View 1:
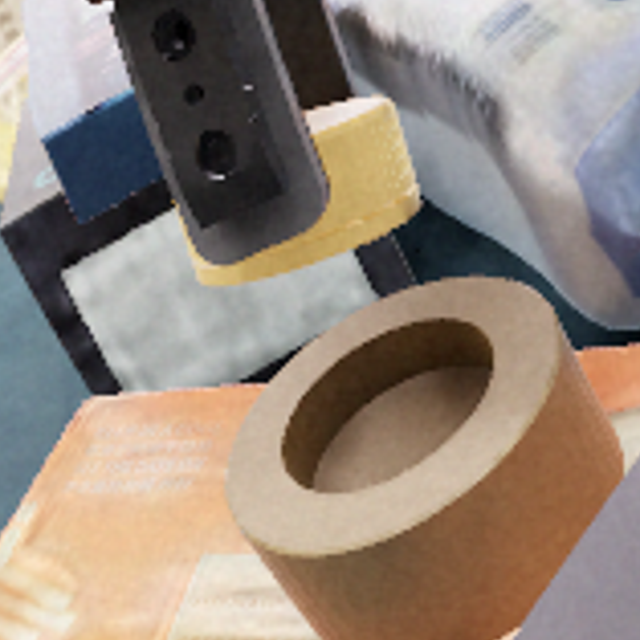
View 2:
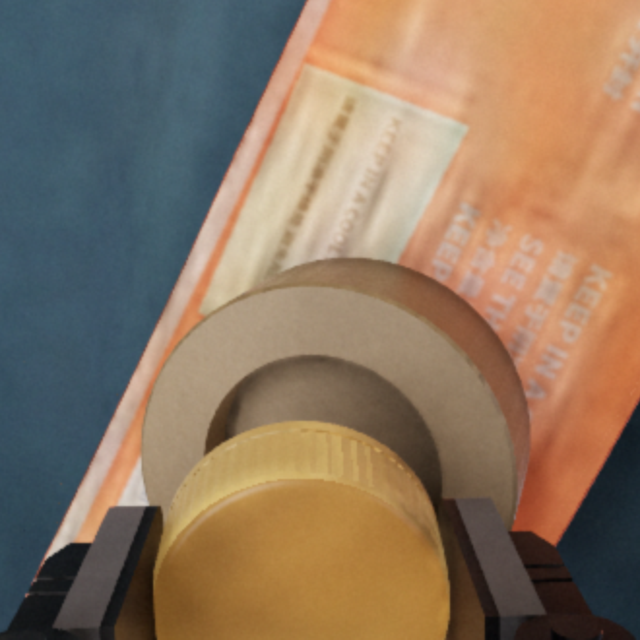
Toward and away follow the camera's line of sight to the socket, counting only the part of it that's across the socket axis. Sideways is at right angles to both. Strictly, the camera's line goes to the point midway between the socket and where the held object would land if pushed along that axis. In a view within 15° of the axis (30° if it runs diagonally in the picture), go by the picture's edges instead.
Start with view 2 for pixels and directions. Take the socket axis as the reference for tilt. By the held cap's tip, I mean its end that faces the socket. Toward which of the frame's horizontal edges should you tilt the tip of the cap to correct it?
Toward the bottom edge
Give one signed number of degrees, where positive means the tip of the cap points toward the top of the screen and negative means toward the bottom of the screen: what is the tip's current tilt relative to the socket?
6
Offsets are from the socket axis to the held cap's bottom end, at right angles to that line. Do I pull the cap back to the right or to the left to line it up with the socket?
left
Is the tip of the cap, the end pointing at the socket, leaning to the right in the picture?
No
